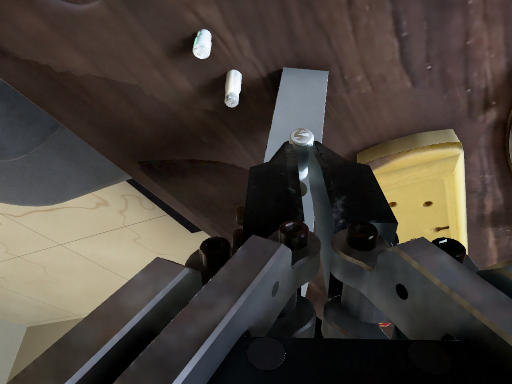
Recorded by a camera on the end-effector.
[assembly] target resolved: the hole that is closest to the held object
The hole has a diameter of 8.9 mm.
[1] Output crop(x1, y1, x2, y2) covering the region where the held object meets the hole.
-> crop(210, 110, 340, 240)
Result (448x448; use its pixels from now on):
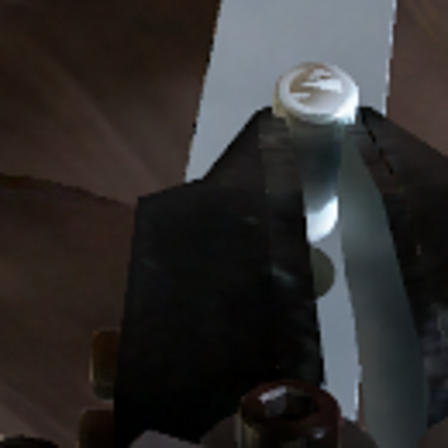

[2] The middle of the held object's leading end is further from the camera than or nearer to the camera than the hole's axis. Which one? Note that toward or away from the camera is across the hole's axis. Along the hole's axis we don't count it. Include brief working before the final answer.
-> Leading end at [303, 219], hole at [298, 272]
Gap along the axis ≈ 18.1 mm
Pushed straight in, it lands at [292, 316]
Its miss has a component of 44.9 px nearer to the camera
Scale that way ≈ 6.88 px/mm
Offset = 44.9 / 6.88 = 6.5 mm
Final answer: Nearer

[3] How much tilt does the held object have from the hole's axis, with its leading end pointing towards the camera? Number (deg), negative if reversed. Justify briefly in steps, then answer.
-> Leading end at [303, 219]
10 mm back along its center line: [309, 156]
If it were straight, that would be at [310, 157]
The difference has a component of 0.9 px further from the camera
At about 7.57 px/mm, that's 0.9 / 7.57 = 0.1 mm
Its tail end leans asin(0.1 / 10) = 1° that way, so its leading end points nearer to the camera
Final answer: 1
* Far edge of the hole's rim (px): [301, 242]
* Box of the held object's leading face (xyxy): [271, 195, 335, 245]
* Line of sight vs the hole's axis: 37 degrees
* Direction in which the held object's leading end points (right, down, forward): [0.03, 0.60, 0.80]
